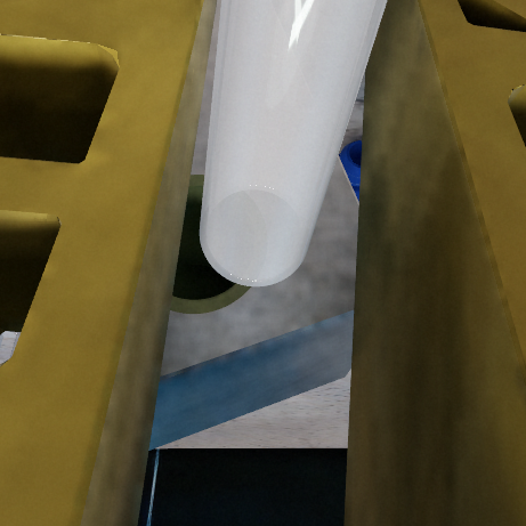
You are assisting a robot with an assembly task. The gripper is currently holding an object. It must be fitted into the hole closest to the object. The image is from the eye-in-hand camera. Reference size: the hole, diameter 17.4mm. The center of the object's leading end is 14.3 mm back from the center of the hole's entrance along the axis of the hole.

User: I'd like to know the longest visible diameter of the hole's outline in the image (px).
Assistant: 118

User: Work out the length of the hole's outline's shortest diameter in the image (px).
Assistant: 113

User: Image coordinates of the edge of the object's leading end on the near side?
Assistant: (249,287)

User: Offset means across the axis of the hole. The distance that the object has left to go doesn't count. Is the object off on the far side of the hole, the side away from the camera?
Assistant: No

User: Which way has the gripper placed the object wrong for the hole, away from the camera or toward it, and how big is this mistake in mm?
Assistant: Toward the camera, 4.2 mm.

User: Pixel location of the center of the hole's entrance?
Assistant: (196,239)

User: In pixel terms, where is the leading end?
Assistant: (254,233)

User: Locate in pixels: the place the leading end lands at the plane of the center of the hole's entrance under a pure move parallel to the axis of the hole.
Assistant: (246,273)

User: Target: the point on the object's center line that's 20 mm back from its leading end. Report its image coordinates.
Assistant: (272,145)

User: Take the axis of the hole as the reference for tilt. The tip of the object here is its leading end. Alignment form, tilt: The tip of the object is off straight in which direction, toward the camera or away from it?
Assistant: The tip is off straight by 5.2° toward the camera.

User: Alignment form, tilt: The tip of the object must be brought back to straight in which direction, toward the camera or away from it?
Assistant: The tip must be brought back 5.2° away from the camera.

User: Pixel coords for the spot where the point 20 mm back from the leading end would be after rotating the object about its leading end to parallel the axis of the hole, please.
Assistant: (269,159)
